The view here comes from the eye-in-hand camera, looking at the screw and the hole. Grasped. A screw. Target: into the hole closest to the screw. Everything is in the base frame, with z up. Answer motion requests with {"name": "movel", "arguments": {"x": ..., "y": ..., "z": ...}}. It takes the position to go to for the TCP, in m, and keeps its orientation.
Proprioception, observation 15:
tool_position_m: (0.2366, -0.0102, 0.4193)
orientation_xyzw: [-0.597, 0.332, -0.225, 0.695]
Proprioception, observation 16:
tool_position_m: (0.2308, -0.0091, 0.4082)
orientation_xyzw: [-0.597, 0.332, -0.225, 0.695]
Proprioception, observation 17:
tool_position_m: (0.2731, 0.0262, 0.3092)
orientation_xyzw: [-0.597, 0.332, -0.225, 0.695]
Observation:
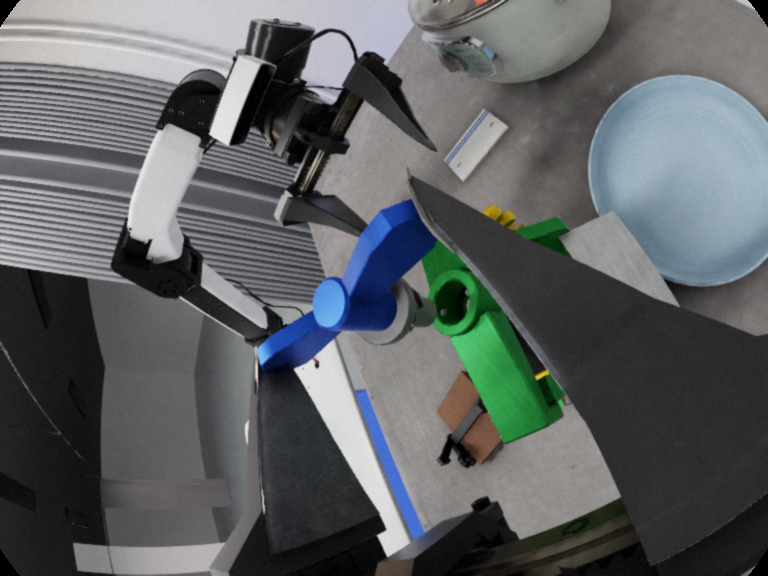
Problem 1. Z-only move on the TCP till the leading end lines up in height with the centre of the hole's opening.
{"name": "movel", "arguments": {"x": 0.2731, "y": 0.0262, "z": 0.2922}}

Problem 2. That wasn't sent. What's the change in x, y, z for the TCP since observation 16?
(0.0423, 0.0353, -0.0990)
